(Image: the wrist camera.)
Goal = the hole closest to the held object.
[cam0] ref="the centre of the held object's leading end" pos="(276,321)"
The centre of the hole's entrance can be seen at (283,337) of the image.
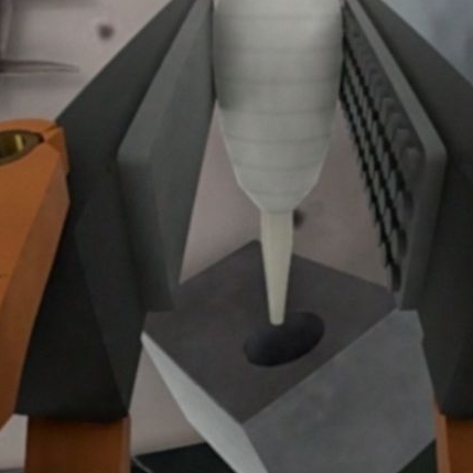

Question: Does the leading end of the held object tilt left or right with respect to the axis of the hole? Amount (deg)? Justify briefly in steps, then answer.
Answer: Leading end at (276,321)
50 mm back along its center line: (277,102)
If it were straight, that would be at (192,116)
The difference has a component of 83.4 px right
At about 5.13 px/mm, that's 83.4 / 5.13 = 16.3 mm
Its rear end leans asin(16.3 / 50) = 19° that way, so its leading end points left
Answer: left, 19°
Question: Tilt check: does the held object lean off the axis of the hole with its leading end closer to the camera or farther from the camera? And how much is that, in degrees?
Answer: farther, 5°
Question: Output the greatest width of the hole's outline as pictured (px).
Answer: 87 px
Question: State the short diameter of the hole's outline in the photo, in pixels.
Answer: 47 px
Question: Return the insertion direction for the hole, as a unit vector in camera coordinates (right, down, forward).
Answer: [0.33, 0.89, 0.33]
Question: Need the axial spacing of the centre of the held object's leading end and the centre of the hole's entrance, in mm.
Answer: 4.4 mm
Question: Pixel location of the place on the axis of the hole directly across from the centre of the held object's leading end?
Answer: (277,322)
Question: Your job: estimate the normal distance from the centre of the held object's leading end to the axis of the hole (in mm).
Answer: 0.8 mm
